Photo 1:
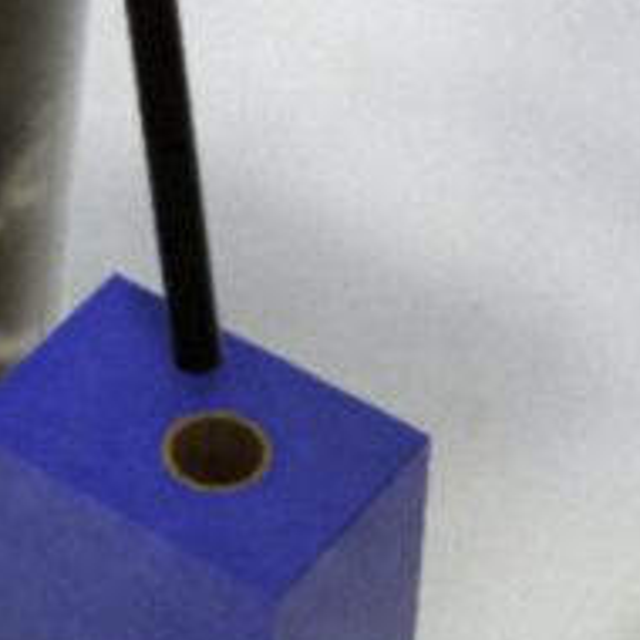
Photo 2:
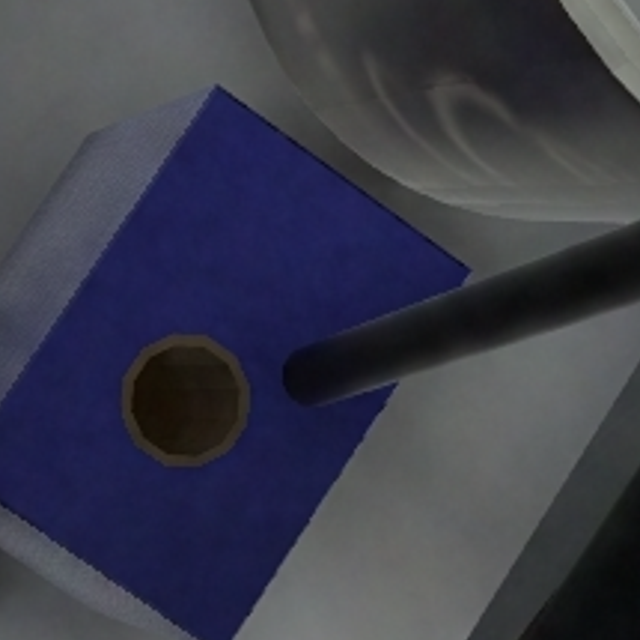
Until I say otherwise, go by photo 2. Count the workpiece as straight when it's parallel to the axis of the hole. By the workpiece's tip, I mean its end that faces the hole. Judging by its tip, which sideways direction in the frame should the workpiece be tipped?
Right
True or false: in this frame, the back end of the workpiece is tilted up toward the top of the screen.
True
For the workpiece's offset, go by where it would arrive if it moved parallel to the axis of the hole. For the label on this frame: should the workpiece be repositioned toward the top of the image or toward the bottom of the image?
Bottom
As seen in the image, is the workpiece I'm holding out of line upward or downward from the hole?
upward
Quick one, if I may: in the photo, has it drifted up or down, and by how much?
Up, 2 mm
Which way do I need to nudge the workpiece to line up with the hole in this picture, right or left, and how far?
Left, 8 mm
